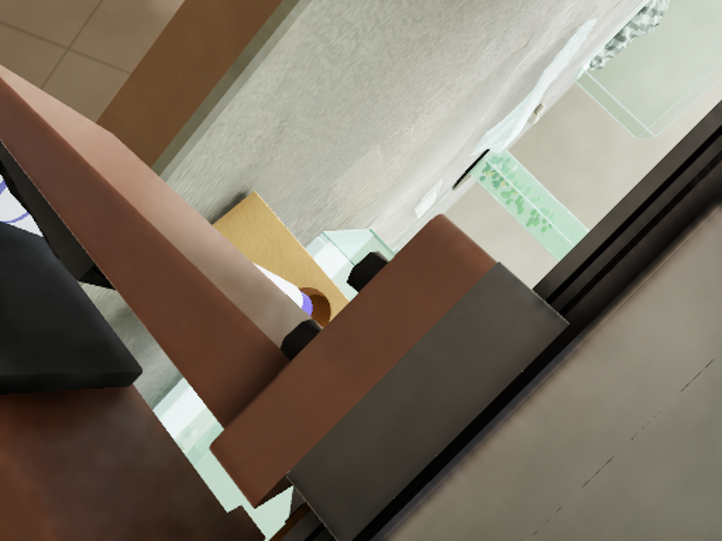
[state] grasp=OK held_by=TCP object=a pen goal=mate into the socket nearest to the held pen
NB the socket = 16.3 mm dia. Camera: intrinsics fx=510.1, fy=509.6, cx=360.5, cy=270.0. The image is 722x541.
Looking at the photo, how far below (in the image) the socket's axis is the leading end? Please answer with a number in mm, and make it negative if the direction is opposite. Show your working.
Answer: Leading end at (296, 310), socket at (306, 312)
Gap along the axis ≈ 9.3 mm
Pushed straight in, it lands at (300, 311)
Its miss has a component of 1.1 px up in the image
Scale that way ≈ 3.05 px/mm
Offset = 1.1 / 3.05 = 0.4 mm
Final answer: -0.4
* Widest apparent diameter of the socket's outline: 50 px
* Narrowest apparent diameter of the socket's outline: 49 px
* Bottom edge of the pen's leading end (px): (294, 327)
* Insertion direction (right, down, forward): [-0.01, 0.11, 0.99]
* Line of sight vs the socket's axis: 6°
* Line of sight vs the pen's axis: 32°
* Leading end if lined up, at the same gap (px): (303, 311)
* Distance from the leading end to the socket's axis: 2.1 mm
